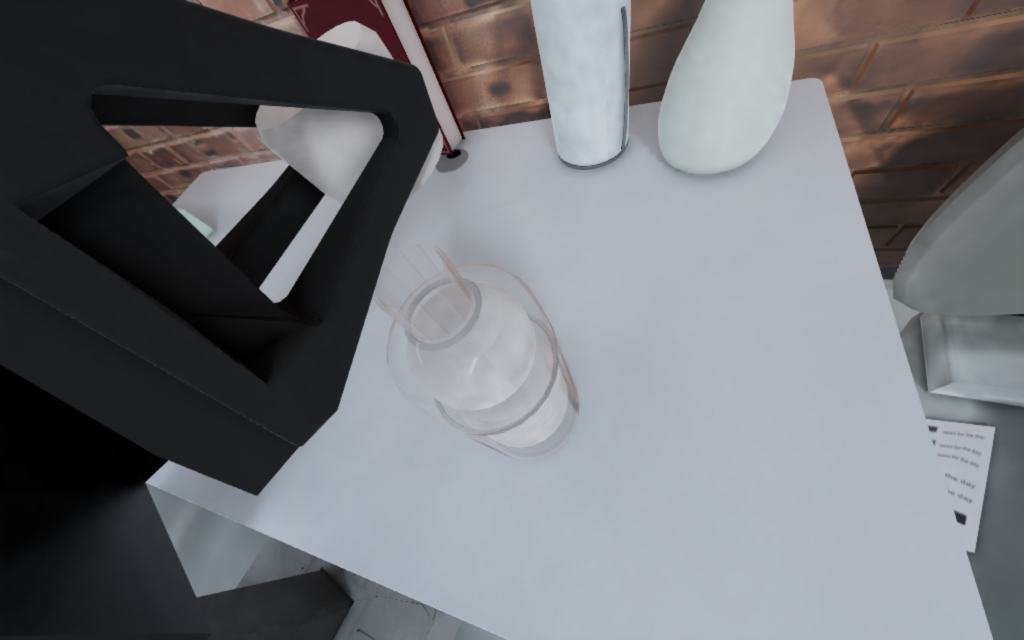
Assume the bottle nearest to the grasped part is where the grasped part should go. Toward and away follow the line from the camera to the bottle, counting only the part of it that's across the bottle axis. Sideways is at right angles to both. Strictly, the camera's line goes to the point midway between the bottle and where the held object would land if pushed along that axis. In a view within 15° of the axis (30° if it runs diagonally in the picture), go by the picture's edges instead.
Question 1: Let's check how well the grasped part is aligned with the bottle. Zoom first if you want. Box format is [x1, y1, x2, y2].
[290, 60, 600, 370]
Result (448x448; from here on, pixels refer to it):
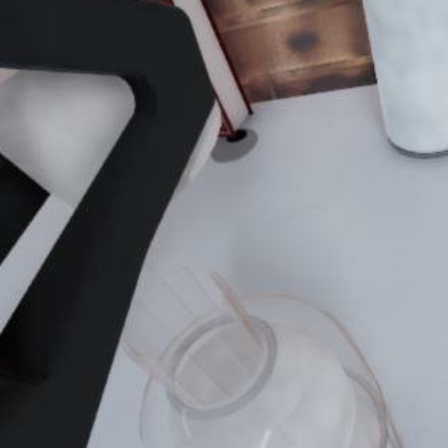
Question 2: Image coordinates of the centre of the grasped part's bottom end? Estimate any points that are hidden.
(147, 158)
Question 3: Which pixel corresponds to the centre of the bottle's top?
(172, 311)
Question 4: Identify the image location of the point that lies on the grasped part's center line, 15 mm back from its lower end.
(91, 97)
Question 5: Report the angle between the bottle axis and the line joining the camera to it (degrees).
50°
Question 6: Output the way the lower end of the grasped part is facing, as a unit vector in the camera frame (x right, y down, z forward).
[0.40, 0.37, 0.84]
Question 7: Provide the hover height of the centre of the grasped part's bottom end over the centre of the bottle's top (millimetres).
32.8 mm
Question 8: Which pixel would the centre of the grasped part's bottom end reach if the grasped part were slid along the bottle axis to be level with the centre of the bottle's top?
(218, 261)
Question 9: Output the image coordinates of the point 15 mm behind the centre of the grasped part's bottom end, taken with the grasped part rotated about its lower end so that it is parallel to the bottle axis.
(100, 89)
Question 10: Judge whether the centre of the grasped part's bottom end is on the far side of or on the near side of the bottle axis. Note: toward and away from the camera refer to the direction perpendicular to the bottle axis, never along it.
far side
